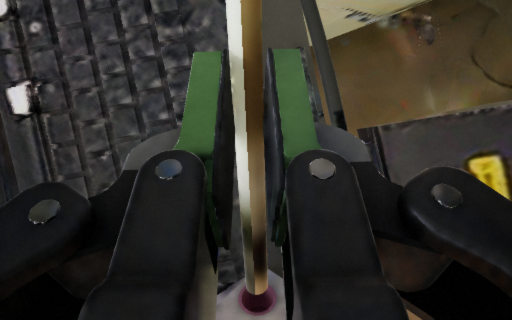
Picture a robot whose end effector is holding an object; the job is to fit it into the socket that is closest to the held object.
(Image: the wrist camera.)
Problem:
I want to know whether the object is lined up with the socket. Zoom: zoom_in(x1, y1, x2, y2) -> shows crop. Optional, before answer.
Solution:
zoom_in(200, 180, 340, 320)
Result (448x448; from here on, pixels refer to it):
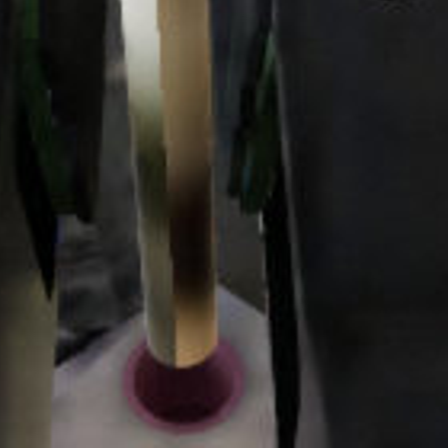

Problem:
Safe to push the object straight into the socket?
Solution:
Yes. It's lined up and straight, so slide it straight in.

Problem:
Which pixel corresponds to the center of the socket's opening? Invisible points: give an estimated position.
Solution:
[183, 377]

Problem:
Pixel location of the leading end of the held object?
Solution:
[182, 337]

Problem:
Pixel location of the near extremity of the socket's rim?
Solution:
[186, 424]

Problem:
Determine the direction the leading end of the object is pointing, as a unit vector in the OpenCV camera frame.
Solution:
[0.03, 0.87, 0.50]

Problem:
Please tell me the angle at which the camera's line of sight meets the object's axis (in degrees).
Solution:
40°

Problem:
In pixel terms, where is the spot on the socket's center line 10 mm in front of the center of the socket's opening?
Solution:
[180, 326]

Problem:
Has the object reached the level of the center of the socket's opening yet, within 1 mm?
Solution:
no

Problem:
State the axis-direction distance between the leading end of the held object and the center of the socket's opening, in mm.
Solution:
7.8 mm

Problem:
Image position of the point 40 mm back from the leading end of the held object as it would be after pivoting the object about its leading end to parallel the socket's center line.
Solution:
[166, 90]

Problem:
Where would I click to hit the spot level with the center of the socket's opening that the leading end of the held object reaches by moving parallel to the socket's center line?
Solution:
[184, 377]
